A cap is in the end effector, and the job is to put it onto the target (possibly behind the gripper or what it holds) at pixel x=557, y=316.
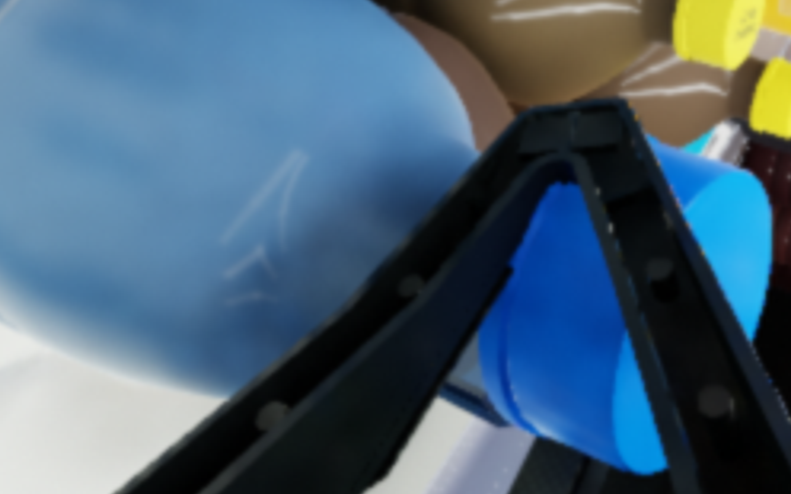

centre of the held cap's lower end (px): (586, 282)
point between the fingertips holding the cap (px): (626, 232)
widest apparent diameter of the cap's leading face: 316 px
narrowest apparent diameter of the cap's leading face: 164 px
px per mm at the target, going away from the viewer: 2.8
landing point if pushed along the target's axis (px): (553, 268)
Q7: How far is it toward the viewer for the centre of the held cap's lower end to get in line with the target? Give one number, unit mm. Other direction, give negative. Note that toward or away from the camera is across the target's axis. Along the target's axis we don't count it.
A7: -7.7
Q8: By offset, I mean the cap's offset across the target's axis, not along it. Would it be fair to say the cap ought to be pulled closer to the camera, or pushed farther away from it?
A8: pushed
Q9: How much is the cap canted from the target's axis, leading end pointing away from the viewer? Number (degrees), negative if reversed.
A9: 7
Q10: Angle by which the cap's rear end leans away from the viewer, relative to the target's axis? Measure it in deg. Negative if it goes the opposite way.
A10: -7
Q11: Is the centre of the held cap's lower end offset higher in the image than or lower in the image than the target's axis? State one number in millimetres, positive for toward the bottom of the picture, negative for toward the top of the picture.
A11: -6.1
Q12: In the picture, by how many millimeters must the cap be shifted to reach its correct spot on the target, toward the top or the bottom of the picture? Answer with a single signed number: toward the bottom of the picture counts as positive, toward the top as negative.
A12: +6.1 mm
